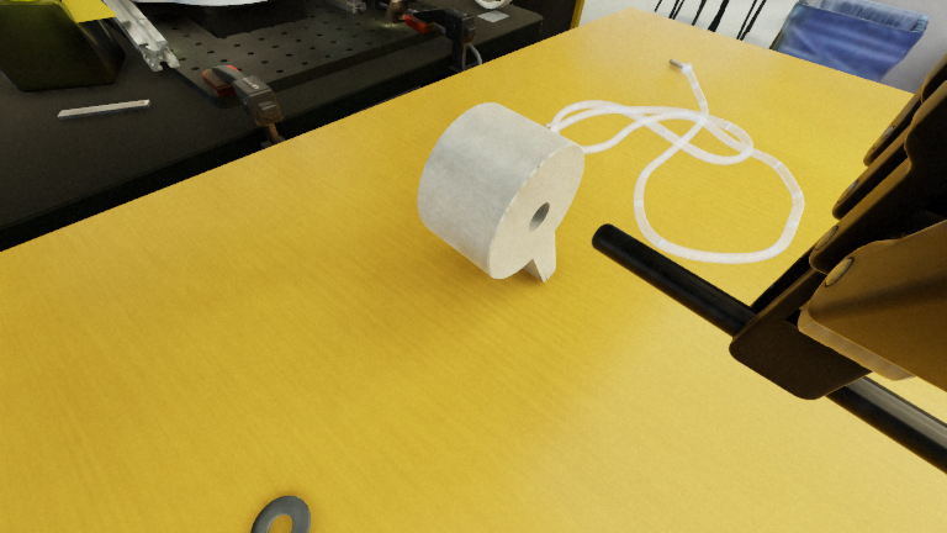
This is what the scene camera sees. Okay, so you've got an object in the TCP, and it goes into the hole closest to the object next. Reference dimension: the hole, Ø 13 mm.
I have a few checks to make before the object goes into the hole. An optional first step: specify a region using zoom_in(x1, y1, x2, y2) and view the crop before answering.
zoom_in(470, 130, 700, 360)
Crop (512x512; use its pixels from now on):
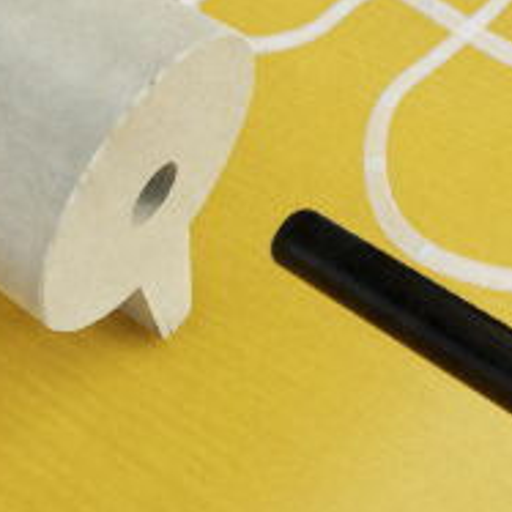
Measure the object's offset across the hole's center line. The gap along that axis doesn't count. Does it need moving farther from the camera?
Yes.
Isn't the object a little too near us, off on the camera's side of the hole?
Yes
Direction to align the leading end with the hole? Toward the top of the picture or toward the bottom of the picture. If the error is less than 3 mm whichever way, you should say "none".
Down
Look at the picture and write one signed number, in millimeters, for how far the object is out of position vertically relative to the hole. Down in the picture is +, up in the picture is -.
-6 mm
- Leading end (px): [281, 228]
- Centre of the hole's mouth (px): [154, 194]
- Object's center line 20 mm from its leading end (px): [399, 302]
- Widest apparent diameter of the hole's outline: 76 px
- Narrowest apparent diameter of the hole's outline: 24 px
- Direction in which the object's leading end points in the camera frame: [-0.72, -0.57, 0.40]
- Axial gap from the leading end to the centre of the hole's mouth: 23 mm
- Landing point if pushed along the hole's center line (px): [163, 157]
